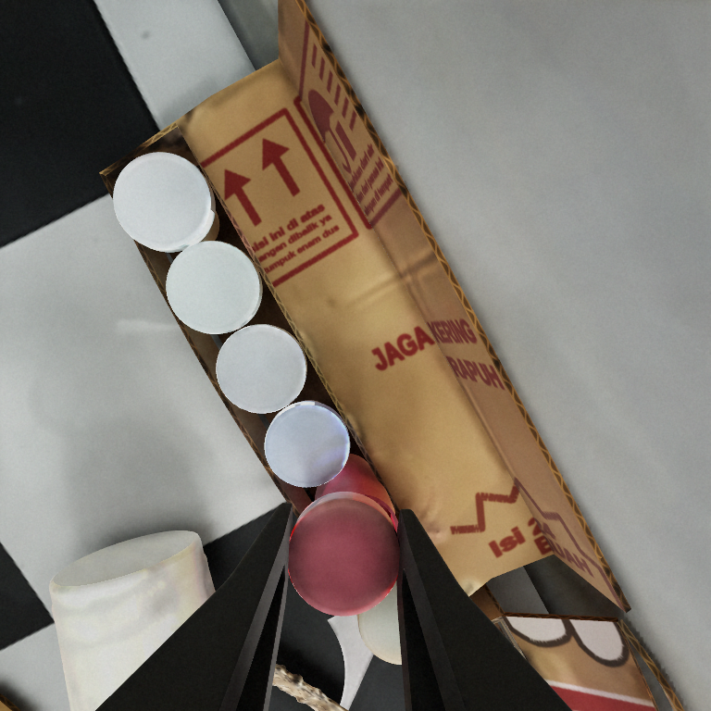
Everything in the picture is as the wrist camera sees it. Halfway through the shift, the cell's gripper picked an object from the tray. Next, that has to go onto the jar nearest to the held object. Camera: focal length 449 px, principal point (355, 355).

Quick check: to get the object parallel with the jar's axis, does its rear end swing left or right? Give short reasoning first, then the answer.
Leading end at (344, 546)
10 mm back along its center line: (344, 558)
If it were straight, that would be at (346, 564)
The difference has a component of 1.7 px left
At about 3.86 px/mm, that's 1.7 / 3.86 = 0.4 mm
Its rear end leans asin(0.4 / 10) = 2° that way, so its leading end points right
Answer: right
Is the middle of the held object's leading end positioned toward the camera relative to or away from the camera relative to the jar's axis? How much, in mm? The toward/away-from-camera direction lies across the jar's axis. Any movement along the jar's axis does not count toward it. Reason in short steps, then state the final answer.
Leading end at (344, 546), jar at (358, 535)
Gap along the axis ≈ 6.6 mm
Pushed straight on, it lands at (342, 535)
Its miss has a component of 3.1 px toward the camera
Scale that way ≈ 3.24 px/mm
Offset = 3.1 / 3.24 = 1.0 mm
Answer: toward, 1.0 mm
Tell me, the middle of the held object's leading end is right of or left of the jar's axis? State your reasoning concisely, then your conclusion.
Leading end at (344, 546), jar at (358, 535)
Gap along the axis ≈ 6.6 mm
Pushed straight on, it lands at (342, 535)
Its miss has a component of 15.7 px left
Scale that way ≈ 3.37 px/mm
Offset = 15.7 / 3.37 = 4.7 mm
Answer: left
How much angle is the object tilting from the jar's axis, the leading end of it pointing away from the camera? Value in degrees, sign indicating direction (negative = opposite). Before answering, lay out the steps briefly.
Leading end at (344, 546)
10 mm back along its center line: (344, 558)
If it were straight, that would be at (346, 564)
The difference has a component of 6.1 px toward the camera
At about 3.68 px/mm, that's 6.1 / 3.68 = 1.7 mm
Its rear end leans asin(1.7 / 10) = 10° that way, so its leading end points away from the camera
Answer: 10
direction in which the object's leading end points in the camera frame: [-0.02, 0.09, 1.00]
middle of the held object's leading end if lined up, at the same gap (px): (360, 545)
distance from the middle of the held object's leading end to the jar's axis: 4.8 mm
